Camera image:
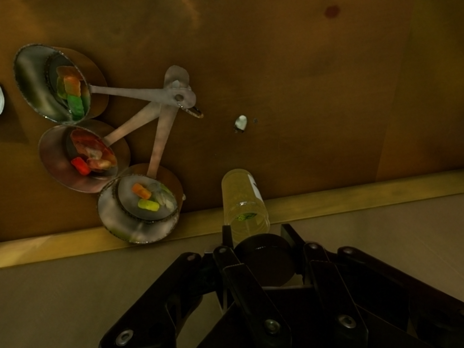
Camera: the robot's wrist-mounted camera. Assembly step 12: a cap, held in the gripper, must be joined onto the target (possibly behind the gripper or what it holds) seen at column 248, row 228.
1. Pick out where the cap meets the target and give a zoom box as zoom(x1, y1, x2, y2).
zoom(180, 170, 310, 300)
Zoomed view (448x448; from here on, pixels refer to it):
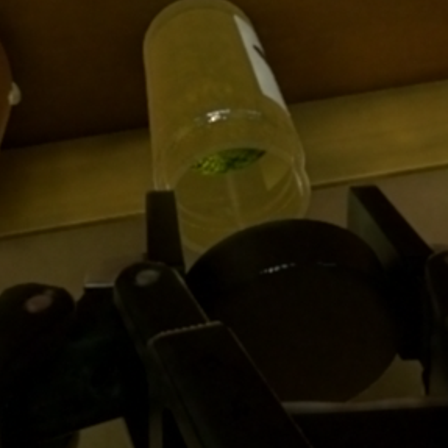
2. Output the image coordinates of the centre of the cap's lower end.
x=280, y=298
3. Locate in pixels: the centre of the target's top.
x=236, y=202
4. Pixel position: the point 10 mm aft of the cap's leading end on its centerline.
x=292, y=340
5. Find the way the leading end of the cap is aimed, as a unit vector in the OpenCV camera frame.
[-0.09, -0.43, 0.90]
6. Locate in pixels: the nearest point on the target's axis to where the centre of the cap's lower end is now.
x=263, y=312
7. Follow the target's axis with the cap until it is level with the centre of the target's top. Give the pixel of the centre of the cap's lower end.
x=250, y=189
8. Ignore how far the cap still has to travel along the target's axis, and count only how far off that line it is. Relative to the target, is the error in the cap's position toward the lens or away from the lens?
Toward the lens
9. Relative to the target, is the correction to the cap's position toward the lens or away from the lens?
Away from the lens
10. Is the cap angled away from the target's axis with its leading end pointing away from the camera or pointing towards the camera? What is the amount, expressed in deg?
0°
